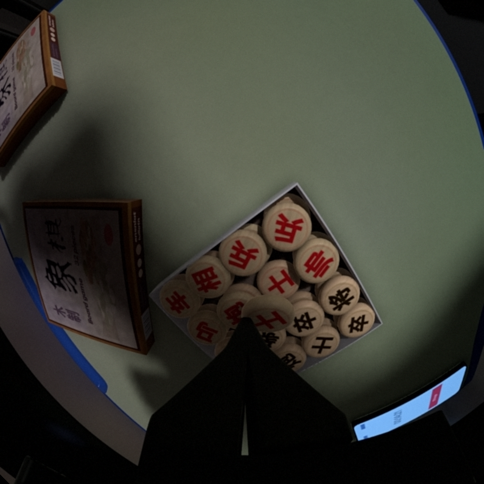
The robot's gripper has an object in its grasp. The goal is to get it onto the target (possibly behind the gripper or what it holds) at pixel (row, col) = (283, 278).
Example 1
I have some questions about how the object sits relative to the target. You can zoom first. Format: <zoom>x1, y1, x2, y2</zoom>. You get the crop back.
<zoom>200, 240, 330, 370</zoom>
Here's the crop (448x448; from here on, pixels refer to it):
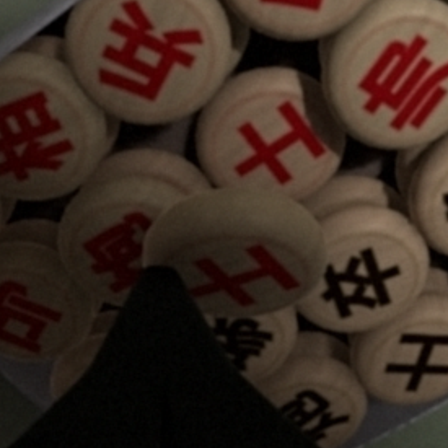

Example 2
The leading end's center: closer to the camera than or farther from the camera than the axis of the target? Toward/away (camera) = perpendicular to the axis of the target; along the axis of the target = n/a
farther

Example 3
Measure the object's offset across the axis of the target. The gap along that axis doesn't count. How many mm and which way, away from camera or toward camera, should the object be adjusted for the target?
2 mm toward the camera.

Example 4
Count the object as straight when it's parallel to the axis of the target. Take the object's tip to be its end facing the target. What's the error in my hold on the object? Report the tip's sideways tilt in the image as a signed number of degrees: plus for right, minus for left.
4°

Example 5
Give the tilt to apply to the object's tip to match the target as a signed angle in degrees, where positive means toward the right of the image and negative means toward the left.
-4°

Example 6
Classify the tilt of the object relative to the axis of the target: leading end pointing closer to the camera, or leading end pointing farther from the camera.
closer

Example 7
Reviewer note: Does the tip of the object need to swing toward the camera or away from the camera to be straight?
The tip needs to swing 21° away from the camera.
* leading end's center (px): [235, 235]
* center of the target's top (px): [272, 149]
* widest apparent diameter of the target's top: 143 px
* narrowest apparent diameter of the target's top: 124 px
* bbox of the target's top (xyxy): [201, 83, 343, 210]
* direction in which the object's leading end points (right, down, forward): [0.09, -0.61, 0.79]
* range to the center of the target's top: 14.0 cm
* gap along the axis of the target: 24 mm
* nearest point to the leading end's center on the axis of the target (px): [283, 220]
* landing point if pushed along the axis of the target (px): [232, 161]
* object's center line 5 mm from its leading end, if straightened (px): [236, 253]
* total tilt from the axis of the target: 21°
